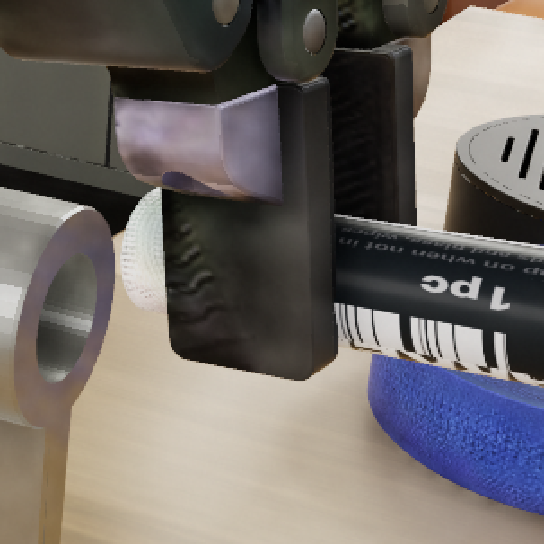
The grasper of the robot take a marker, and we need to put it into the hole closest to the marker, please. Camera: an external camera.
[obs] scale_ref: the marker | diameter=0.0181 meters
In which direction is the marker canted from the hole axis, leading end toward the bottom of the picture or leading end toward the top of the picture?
Down

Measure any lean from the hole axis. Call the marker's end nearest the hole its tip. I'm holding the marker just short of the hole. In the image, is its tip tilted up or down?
Down

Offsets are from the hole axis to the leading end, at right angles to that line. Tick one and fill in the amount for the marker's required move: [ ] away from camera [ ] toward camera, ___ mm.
Away from camera, 8.5 mm

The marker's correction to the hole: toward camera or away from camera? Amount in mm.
Away from camera, 8.5 mm.

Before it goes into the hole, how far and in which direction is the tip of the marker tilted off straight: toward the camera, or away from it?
15° away from the camera

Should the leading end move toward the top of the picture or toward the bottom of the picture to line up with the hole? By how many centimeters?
1.29 cm down
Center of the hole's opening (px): (67, 318)
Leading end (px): (158, 248)
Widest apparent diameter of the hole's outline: 133 px
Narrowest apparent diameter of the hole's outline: 52 px
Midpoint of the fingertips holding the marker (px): (299, 330)
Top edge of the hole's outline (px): (83, 253)
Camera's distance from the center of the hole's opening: 23.5 cm
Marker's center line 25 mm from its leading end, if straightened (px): (324, 286)
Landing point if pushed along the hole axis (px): (65, 227)
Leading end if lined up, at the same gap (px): (156, 340)
